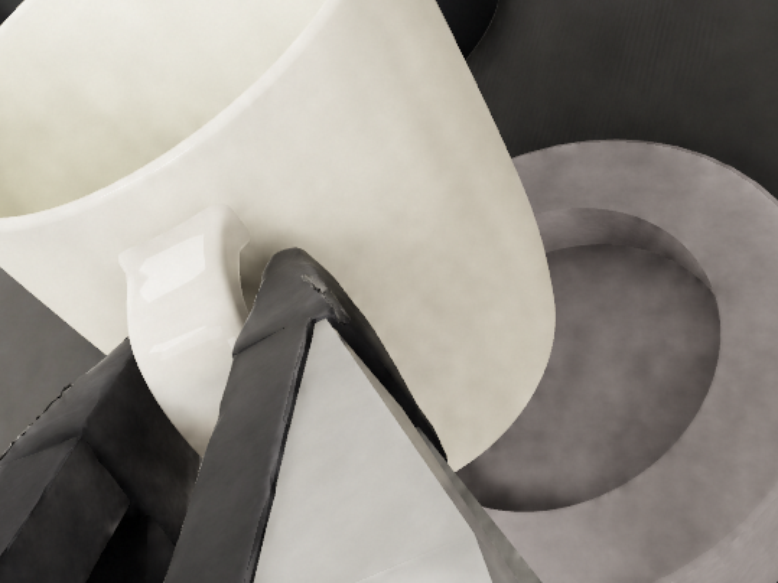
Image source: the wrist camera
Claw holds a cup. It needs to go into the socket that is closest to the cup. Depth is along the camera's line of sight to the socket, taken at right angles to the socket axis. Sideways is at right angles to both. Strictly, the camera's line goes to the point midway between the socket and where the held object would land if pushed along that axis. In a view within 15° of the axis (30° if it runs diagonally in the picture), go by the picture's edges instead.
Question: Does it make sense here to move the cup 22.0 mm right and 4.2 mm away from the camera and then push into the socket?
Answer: No. Tilt the cup's top 5° toward the camera, pivoting on its lower end. Then make that move, and slide it straight in.
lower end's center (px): (404, 359)
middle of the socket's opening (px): (541, 348)
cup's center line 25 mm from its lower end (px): (339, 277)
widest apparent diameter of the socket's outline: 350 px
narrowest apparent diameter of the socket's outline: 284 px
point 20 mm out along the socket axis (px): (502, 294)
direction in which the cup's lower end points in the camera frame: [0.53, 0.66, 0.53]
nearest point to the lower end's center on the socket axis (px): (486, 273)
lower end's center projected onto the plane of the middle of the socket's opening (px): (465, 428)
